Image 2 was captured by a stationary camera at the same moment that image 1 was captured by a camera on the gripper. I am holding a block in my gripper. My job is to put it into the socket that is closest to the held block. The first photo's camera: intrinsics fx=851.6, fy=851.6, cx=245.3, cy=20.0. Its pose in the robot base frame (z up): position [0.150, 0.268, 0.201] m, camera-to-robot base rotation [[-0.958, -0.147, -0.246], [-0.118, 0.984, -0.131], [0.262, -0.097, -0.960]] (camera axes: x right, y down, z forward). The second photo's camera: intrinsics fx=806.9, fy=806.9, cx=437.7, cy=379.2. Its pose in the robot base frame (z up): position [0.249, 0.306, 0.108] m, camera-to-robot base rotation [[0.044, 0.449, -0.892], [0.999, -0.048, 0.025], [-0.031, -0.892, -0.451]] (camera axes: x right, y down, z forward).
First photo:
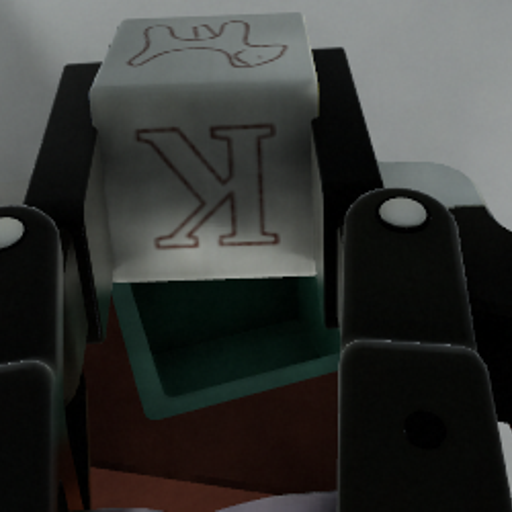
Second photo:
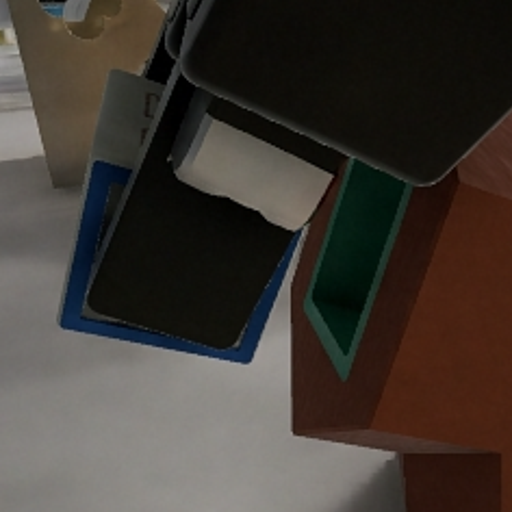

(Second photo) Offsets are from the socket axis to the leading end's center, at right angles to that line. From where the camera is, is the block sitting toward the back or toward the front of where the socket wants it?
front
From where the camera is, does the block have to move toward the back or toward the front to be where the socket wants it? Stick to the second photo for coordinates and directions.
back
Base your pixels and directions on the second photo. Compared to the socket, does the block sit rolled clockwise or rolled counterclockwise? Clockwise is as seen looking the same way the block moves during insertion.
Clockwise
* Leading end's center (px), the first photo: x=218, y=224
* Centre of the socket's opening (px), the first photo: x=239, y=306
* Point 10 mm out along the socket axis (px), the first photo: x=236, y=253
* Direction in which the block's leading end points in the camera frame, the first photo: [0.04, 0.95, 0.32]
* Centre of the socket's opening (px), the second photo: x=352, y=246
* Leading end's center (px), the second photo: x=274, y=244
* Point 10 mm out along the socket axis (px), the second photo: x=298, y=230
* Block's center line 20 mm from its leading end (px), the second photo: x=151, y=212
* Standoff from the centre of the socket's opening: 13.7 mm
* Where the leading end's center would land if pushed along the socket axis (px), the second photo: x=349, y=265
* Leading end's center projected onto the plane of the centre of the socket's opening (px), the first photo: x=223, y=297
